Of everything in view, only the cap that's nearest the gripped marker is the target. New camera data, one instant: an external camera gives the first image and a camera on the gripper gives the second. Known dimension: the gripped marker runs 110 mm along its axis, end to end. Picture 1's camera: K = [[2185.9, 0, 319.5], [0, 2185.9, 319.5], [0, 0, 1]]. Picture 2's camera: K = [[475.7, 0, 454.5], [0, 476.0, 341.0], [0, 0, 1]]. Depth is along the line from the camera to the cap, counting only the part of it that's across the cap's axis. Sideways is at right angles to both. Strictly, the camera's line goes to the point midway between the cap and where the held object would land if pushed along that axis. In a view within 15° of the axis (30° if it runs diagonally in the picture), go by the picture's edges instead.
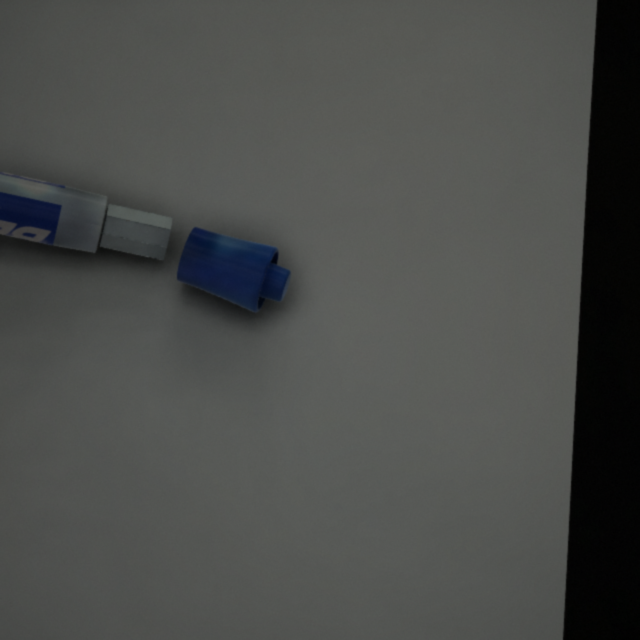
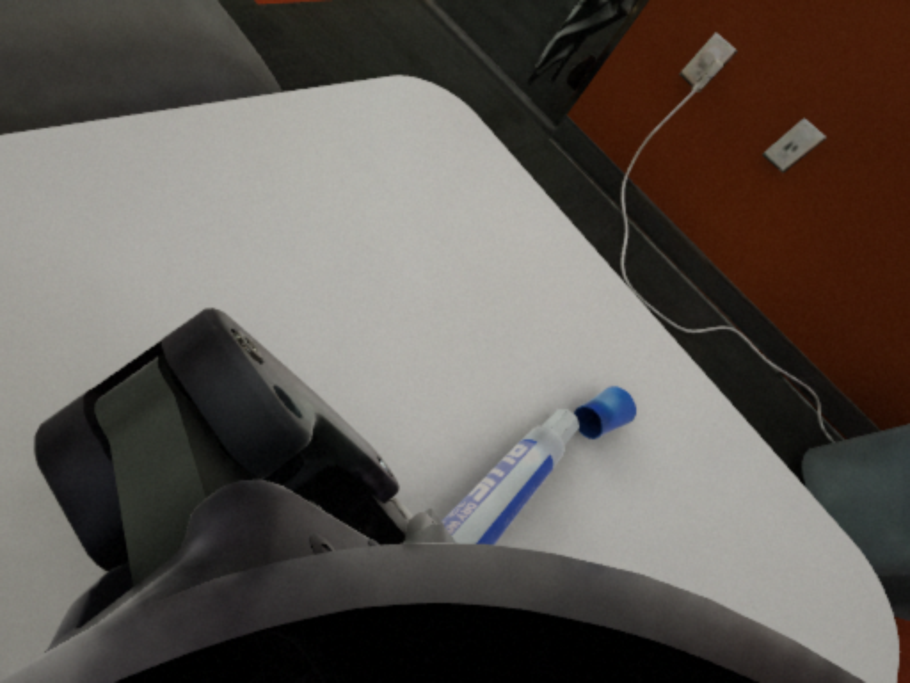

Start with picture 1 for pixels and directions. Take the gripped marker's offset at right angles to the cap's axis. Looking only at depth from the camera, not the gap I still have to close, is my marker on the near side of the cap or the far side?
It's on the far side.
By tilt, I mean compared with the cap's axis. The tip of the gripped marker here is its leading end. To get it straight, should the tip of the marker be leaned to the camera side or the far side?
Lean it 14° to the camera side.
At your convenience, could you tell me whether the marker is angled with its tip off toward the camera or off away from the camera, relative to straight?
Away
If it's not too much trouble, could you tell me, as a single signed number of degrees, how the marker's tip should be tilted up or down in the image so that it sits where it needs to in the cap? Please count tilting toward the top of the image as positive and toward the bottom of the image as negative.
-6°
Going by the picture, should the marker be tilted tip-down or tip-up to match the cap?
tip-down
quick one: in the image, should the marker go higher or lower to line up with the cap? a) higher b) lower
b
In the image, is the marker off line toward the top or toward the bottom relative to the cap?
Toward the top
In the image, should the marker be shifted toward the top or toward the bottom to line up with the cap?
Toward the bottom
